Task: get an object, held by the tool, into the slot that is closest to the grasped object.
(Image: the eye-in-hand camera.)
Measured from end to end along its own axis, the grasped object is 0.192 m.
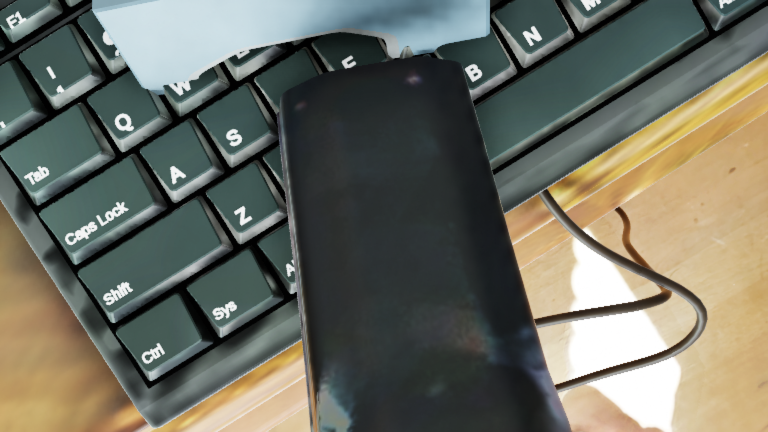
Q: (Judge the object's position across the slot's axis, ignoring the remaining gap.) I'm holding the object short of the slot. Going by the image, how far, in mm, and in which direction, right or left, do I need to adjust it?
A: 20.4 mm, left

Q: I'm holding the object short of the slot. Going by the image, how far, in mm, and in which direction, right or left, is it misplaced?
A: 20.4 mm, right

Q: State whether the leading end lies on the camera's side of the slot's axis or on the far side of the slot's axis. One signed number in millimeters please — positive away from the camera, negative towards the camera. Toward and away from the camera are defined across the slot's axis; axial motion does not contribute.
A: -6.0

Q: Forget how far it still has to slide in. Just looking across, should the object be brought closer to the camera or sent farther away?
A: farther away

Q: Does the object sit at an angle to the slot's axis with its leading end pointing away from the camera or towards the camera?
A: Away

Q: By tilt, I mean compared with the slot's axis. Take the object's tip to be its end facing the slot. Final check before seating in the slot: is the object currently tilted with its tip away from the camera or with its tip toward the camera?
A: It is tilted with its tip 4° away from the camera.

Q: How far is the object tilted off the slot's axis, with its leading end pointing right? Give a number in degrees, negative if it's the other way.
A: 0

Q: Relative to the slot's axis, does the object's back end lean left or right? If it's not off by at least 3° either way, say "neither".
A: neither
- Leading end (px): (365, 77)
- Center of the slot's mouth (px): (287, 65)
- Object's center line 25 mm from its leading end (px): (378, 151)
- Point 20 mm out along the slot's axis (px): (294, 123)
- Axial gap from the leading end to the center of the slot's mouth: 12.6 mm
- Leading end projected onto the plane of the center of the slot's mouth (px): (359, 41)
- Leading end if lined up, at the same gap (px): (291, 101)
